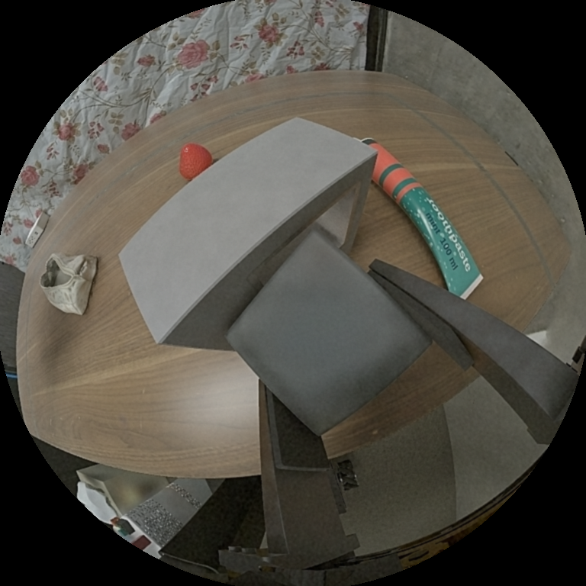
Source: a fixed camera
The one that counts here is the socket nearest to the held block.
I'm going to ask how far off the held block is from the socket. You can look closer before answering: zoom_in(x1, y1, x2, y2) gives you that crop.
zoom_in(140, 170, 460, 490)
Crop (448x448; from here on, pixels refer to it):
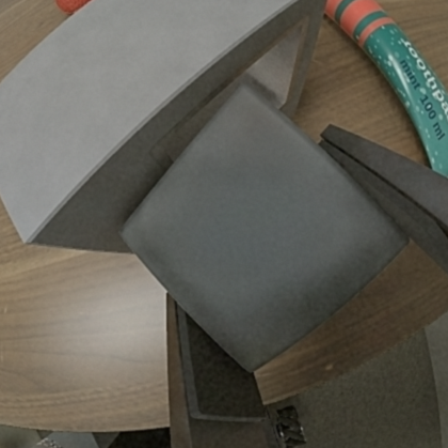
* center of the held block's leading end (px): x=205, y=165

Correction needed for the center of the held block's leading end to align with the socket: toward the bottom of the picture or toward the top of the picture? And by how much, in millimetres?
up, 21 mm

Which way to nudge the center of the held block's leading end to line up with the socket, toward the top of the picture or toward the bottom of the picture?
up
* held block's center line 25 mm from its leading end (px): x=259, y=219
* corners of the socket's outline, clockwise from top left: x=161, y=145, x=303, y=23, x=285, y=102, x=194, y=191

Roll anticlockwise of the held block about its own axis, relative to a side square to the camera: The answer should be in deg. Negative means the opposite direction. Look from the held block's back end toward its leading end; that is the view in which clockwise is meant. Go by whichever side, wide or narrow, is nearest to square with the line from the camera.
13

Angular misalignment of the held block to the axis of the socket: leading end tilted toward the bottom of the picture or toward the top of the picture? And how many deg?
up, 1 degree

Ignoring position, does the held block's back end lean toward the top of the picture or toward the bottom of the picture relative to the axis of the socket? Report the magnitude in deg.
down, 1 degree

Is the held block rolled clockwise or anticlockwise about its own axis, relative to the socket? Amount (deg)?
anticlockwise, 20 degrees

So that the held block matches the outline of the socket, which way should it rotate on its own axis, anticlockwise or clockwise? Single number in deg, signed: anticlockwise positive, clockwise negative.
-20

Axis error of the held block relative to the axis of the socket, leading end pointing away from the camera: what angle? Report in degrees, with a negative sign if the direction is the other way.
-1

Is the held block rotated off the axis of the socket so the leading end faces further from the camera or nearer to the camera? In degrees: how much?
nearer, 1 degree
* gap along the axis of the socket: 3 mm
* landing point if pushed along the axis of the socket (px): x=199, y=160
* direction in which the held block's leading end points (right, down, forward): [-0.69, -0.68, 0.25]

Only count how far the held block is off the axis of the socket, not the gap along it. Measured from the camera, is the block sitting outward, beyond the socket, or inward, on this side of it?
Inward

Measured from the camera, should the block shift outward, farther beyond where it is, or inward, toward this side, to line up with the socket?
Outward
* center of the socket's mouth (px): x=242, y=116
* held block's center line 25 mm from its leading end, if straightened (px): x=260, y=218
